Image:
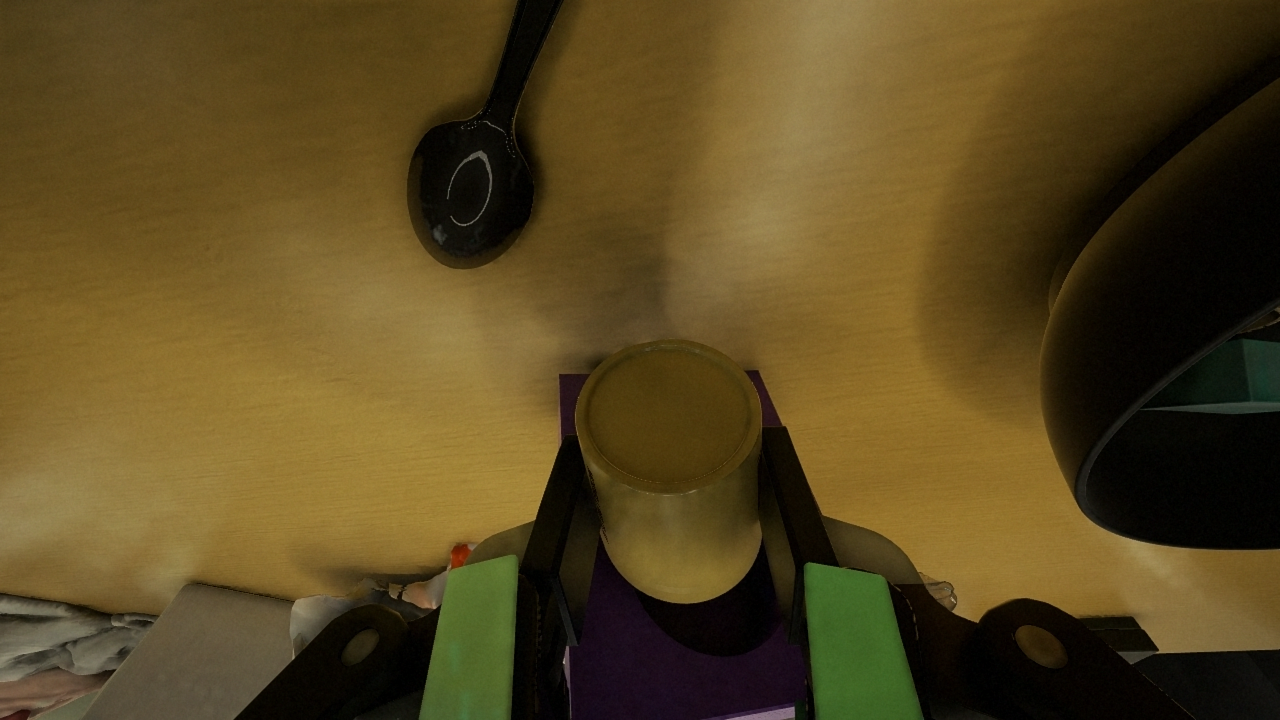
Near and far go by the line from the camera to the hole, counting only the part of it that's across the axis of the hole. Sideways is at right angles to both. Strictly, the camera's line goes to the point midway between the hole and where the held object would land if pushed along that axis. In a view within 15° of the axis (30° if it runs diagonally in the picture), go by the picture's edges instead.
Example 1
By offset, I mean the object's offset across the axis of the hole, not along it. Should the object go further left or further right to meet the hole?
right

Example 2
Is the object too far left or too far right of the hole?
left

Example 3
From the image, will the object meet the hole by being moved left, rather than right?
No

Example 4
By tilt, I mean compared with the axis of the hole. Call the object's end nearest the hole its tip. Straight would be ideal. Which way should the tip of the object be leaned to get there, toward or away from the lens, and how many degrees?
Toward the lens, 8.6°

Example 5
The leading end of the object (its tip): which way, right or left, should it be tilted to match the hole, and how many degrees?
Left, 11.8°

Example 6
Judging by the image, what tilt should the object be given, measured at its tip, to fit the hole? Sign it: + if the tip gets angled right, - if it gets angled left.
-11.8°

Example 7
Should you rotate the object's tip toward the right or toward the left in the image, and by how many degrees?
Toward the left, 11.8°
